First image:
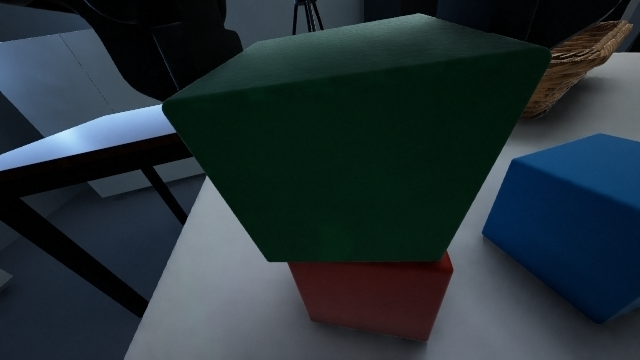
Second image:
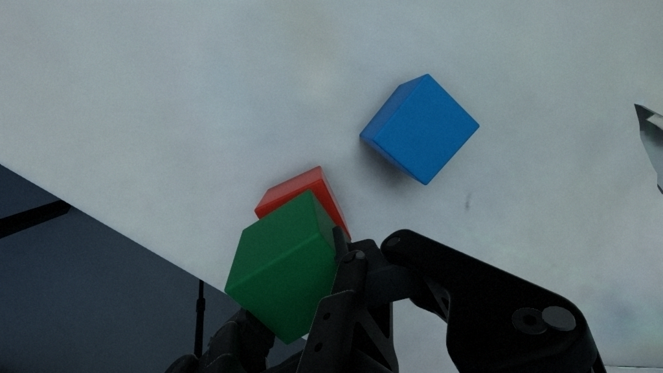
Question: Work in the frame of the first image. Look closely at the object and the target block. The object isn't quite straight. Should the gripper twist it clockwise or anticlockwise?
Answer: clockwise
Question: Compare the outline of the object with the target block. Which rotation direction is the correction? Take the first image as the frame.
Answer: Clockwise
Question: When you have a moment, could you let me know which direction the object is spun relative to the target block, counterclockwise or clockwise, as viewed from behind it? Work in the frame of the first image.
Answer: Counterclockwise
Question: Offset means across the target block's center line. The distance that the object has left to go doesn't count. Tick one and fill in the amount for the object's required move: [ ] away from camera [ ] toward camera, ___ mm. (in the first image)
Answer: Away from camera, 1.5 mm
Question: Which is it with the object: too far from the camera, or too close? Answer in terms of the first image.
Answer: Too close to the camera, 1.5 mm.
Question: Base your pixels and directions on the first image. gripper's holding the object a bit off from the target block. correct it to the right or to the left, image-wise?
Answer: to the right
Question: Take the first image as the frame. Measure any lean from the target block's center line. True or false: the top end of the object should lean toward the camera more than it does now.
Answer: False
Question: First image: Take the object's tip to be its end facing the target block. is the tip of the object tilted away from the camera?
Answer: yes
